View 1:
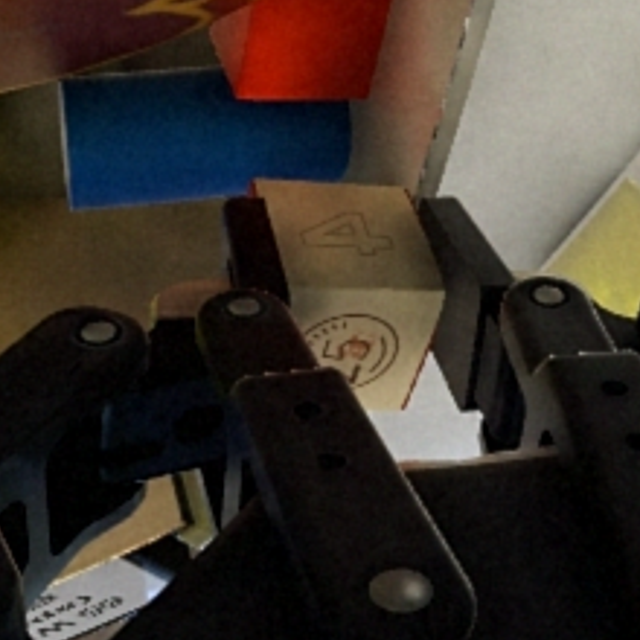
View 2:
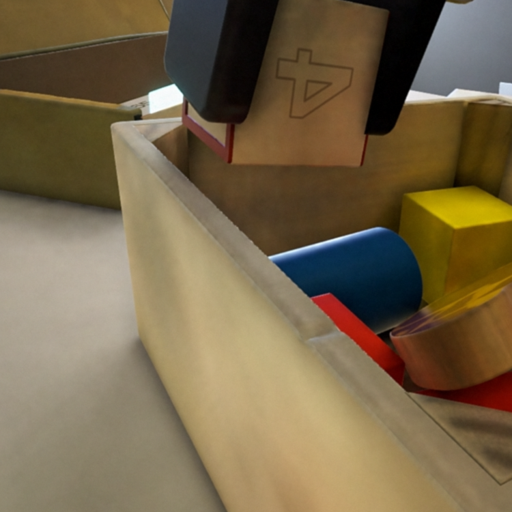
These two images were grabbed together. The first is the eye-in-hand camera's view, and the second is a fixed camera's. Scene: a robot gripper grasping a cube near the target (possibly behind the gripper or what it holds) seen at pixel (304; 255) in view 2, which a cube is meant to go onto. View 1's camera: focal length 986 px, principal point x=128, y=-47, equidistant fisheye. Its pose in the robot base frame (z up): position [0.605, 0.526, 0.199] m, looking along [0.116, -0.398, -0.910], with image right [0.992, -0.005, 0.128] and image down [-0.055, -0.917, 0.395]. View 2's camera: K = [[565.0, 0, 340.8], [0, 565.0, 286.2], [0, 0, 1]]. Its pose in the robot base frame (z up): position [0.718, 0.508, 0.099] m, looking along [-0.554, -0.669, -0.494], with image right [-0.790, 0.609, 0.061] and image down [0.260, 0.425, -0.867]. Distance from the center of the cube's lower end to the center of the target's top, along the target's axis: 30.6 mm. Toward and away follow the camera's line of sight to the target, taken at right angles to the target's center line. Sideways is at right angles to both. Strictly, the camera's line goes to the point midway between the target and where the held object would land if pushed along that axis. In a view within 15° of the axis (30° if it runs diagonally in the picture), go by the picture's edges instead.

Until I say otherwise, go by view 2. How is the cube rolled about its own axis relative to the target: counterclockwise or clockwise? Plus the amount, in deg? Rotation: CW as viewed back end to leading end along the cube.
Clockwise, 7°

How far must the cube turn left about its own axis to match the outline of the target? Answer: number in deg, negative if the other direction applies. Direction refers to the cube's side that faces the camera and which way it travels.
-7

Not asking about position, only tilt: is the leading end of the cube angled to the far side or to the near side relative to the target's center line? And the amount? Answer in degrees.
Near side, 2°

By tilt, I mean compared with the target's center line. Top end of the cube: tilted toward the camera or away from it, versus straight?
Away

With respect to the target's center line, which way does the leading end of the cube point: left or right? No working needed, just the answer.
Left

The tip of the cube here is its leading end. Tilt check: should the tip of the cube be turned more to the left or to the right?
right

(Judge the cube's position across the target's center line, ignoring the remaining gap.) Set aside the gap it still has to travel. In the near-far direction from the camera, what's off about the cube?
It's too near the camera.

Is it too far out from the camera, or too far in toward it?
Too far in toward the camera, 9.8 mm.

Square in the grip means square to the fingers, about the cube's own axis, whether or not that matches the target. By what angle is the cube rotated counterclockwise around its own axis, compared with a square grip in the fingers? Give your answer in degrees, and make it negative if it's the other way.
-7

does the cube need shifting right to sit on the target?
yes

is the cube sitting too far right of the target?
no
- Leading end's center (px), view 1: x=313, y=244
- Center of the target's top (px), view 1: x=214, y=171
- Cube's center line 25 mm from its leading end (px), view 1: x=336, y=335
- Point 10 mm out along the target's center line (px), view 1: x=224, y=200
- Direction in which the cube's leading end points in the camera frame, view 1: [0.00, -0.36, 0.93]
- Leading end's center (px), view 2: x=270, y=145
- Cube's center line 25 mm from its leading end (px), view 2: x=286, y=15
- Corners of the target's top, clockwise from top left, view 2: x=181, y=276, x=380, y=223, x=407, y=237, x=202, y=297
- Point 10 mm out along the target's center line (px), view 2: x=305, y=218
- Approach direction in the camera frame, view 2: [-0.06, 0.87, 0.49]
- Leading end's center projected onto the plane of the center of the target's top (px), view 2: x=270, y=272
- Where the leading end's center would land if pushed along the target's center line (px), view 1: x=272, y=152
